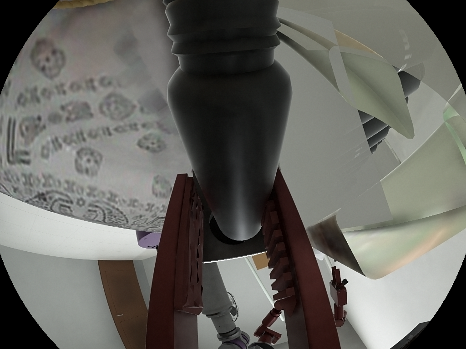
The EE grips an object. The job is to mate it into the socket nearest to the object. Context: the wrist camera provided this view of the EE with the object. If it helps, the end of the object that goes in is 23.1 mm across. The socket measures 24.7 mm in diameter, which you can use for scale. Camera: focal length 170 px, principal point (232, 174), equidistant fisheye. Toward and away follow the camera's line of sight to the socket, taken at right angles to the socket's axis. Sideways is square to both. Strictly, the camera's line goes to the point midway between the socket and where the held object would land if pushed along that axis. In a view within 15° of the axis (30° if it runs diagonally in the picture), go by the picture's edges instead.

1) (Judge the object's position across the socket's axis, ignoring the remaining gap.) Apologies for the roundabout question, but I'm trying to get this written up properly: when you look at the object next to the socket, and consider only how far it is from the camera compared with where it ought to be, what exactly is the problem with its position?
It's too far from the camera
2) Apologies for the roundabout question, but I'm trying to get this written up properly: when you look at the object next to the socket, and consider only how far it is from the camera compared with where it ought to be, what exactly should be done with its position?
Move it closer to the camera
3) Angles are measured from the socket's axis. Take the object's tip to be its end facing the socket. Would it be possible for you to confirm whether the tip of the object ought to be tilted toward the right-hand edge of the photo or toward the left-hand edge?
It ought to be tilted toward the left-hand edge.
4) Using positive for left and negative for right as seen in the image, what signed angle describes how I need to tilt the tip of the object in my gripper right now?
12°
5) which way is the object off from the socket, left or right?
right
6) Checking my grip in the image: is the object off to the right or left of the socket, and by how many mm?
Right, 3.0 mm
